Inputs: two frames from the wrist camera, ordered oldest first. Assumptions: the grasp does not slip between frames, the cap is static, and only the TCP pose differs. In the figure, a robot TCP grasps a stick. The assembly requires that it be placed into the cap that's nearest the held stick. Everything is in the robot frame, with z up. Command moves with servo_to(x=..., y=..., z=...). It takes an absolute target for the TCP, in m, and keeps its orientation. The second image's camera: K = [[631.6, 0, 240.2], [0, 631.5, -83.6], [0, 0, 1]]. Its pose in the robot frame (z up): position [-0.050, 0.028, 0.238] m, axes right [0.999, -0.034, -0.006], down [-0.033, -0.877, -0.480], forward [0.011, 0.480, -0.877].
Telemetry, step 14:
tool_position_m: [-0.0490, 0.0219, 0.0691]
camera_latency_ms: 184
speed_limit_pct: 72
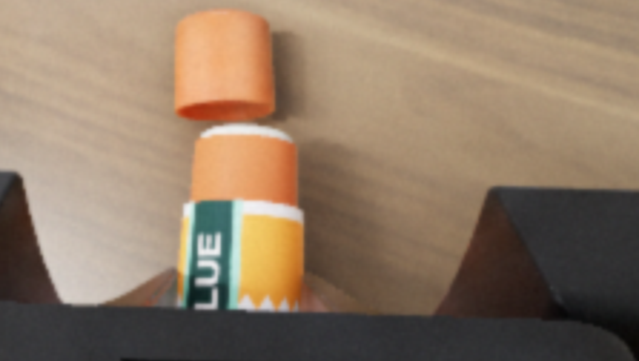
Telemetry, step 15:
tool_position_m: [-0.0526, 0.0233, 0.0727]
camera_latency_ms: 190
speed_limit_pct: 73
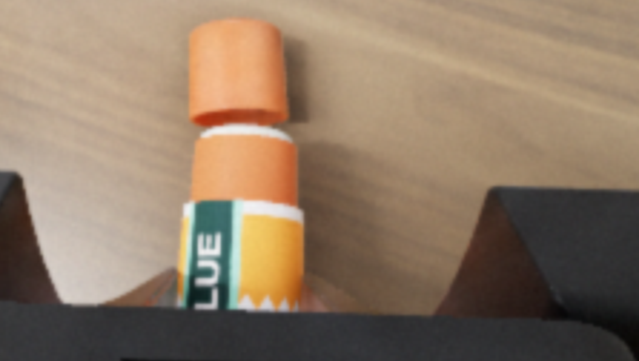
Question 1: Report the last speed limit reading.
73%
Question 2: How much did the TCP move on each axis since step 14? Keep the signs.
[-0.0036, 0.0014, 0.0036]
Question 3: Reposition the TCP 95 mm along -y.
servo_to(x=-0.0526, y=-0.0717, z=0.0727)
